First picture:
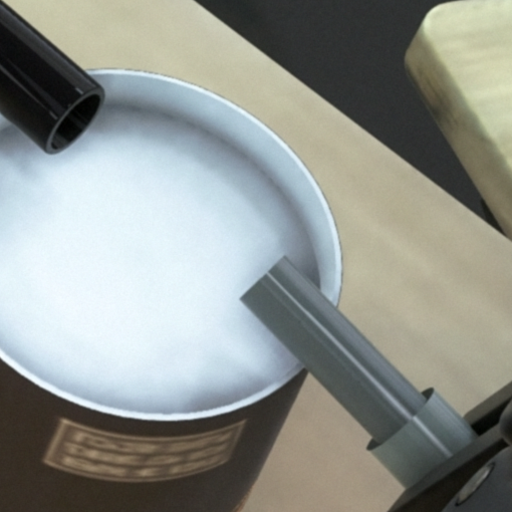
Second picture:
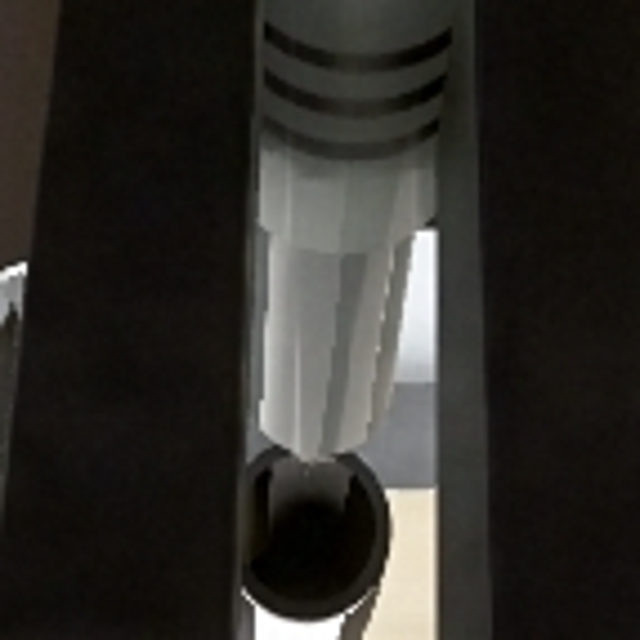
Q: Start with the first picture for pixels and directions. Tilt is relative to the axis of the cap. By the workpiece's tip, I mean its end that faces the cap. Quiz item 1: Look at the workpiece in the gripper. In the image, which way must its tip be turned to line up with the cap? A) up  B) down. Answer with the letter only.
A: B

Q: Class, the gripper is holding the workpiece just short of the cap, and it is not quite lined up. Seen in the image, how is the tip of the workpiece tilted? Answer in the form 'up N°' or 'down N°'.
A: up 4.7°

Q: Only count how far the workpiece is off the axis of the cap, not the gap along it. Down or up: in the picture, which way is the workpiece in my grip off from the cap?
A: up

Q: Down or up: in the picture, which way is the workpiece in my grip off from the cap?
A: up

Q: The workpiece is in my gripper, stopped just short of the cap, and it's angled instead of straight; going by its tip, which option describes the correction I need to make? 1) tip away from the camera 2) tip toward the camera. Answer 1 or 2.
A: 1
